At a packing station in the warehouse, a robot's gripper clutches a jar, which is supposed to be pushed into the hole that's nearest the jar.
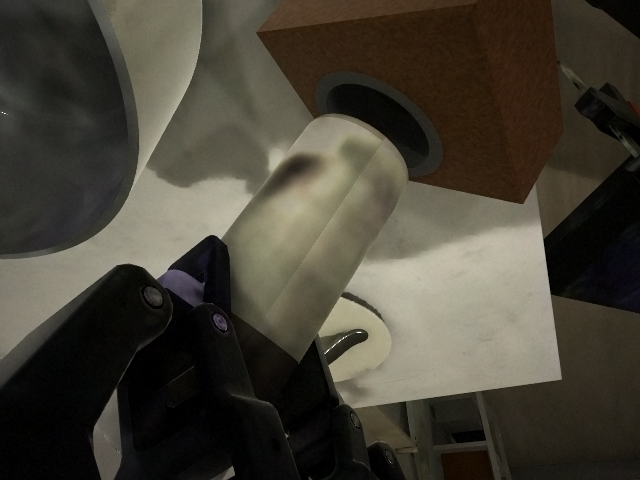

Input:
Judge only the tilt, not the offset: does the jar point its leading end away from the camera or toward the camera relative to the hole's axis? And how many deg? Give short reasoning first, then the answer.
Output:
If it were straight, the jar would be seen about 64° from end-on
It's seen about 59° from end-on
Its tail end leans 64 - 59 = 5° toward the camera, so its leading end points away from the camera
=> 5 deg away
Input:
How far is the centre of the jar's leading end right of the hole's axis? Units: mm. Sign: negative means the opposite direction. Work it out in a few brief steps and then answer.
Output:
Leading end at [358, 155], hole at [375, 129]
Gap along the axis ≈ 13.7 mm
Pushed straight in, it lands at [376, 130]
Its miss has a component of 1.1 px right
Scale that way ≈ 2.42 px/mm
Offset = 1.1 / 2.42 = 0.5 mm
=> 0.5
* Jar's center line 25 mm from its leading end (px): [325, 201]
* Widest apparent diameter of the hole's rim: 118 px
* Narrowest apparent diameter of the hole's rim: 61 px
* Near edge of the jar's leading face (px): [378, 126]
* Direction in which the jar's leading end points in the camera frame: [0.54, -0.78, 0.32]
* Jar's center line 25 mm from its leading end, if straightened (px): [325, 203]
